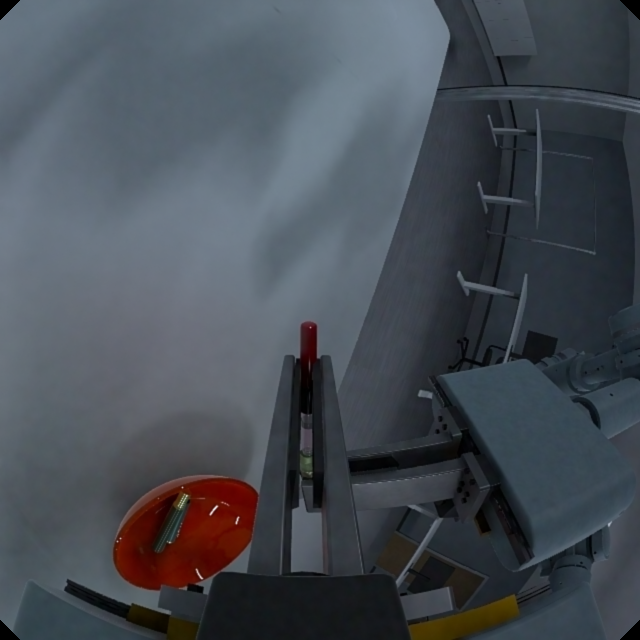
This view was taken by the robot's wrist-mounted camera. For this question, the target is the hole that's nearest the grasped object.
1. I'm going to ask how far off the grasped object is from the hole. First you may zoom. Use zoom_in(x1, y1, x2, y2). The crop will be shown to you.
zoom_in(270, 390, 370, 490)
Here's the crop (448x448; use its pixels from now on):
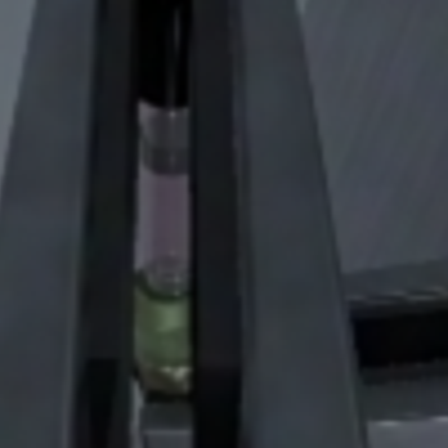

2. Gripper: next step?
Tilt the grasped object's tail end 5° left, pivoting on its leading end. Move the grasped object 0.6 mm left and 2.3 mm farther from the camera. Then push it straight in.

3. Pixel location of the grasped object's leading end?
[171, 276]

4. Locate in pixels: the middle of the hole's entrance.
[166, 279]

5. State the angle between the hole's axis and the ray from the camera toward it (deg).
42°

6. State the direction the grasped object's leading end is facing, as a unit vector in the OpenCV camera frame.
[-0.02, 0.91, 0.41]

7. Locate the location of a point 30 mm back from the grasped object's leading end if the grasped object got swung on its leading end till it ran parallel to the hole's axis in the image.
[144, 77]

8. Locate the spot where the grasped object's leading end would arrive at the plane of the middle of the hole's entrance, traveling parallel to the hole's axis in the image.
[173, 292]
